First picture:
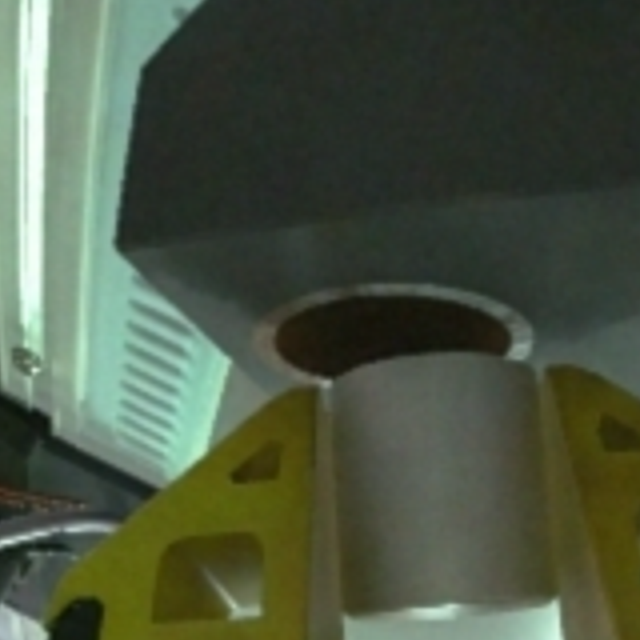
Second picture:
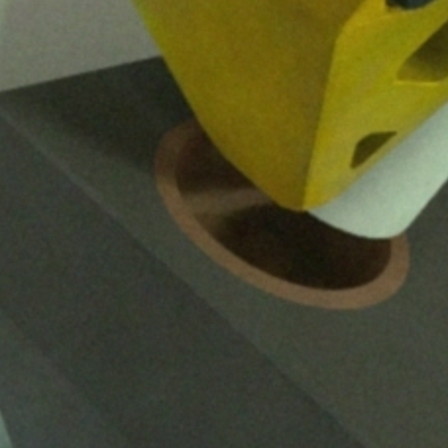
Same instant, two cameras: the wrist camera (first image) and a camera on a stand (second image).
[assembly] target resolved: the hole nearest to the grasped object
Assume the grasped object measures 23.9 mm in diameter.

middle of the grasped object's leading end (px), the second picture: (328, 160)
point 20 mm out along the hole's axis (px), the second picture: (361, 58)
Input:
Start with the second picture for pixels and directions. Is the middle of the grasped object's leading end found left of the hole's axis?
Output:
no
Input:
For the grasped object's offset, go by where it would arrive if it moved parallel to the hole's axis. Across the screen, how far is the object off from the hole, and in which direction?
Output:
2.2 mm to the right
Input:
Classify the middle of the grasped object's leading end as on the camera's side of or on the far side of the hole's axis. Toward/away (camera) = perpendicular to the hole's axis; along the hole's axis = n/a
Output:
far side
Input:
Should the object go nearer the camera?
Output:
Yes
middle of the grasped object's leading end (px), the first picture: (433, 385)
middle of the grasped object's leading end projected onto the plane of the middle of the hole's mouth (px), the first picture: (432, 345)
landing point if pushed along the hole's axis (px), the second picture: (310, 191)
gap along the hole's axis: 5.0 mm
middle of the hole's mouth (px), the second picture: (286, 198)
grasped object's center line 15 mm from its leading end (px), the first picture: (443, 514)
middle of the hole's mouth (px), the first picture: (392, 345)
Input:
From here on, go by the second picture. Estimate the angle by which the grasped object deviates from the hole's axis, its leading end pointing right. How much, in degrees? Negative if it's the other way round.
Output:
-6
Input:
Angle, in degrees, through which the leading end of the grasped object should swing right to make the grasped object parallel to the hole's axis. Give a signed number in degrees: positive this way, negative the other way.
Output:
6
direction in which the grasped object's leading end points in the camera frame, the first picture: [-0.09, -0.96, 0.25]
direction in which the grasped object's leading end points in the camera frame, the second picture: [-0.50, 0.77, 0.39]
